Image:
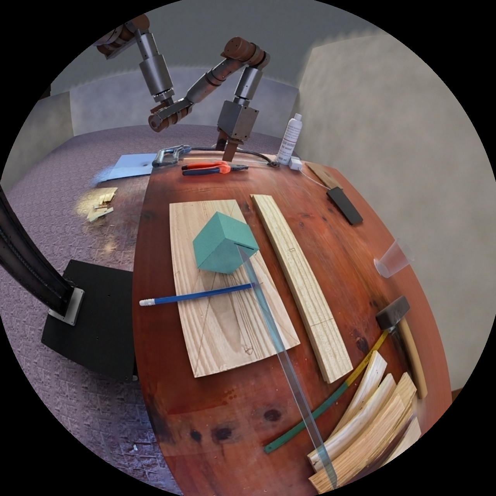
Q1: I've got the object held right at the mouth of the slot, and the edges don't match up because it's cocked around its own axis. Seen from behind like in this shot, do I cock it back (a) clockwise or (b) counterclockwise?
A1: b
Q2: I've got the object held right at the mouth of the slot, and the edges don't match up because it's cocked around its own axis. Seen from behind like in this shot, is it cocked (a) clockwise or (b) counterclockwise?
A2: a
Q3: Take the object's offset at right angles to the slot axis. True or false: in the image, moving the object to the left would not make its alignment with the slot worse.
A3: False
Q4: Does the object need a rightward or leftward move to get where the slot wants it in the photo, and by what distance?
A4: Rightward, 3.9 mm
